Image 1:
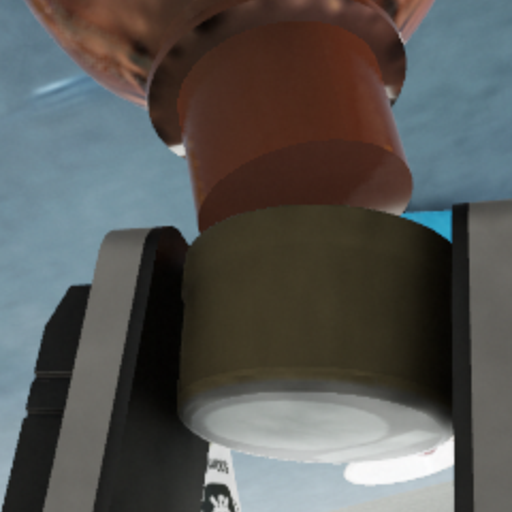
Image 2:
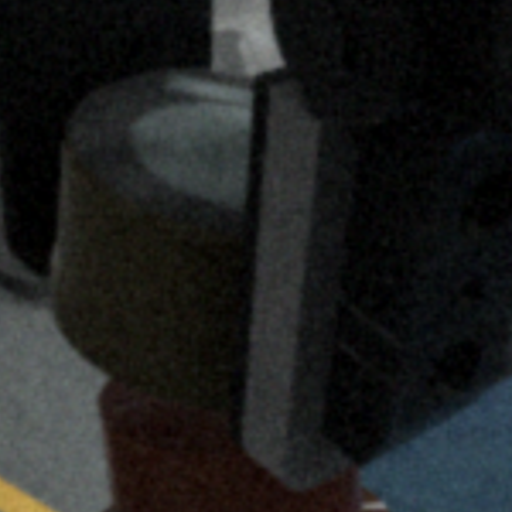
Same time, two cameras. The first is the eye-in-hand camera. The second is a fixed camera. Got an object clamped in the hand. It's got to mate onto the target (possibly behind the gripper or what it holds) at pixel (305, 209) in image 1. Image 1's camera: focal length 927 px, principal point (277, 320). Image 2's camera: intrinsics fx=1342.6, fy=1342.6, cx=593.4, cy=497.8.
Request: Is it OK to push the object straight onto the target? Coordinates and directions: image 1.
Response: Not yet. Swing the object's tail end 15° to the right, pivoting on its leading end. Then push it straight on.

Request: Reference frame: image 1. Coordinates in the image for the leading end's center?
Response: (324, 272)

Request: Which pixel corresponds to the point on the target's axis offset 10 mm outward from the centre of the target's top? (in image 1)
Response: (324, 285)

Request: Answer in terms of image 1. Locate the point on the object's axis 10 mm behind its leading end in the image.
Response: (320, 357)

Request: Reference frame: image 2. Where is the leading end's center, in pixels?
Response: (223, 311)

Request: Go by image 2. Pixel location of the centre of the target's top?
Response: (231, 392)

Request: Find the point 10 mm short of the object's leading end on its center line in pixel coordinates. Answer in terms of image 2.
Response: (233, 221)

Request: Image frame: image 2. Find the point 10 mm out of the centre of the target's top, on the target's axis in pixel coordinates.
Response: (223, 298)

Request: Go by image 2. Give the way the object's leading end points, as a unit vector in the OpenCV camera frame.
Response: [-0.27, 0.73, 0.62]

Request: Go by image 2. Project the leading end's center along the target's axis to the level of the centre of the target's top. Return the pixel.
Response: (230, 391)

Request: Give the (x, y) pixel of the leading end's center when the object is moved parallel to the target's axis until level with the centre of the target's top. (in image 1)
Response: (309, 209)
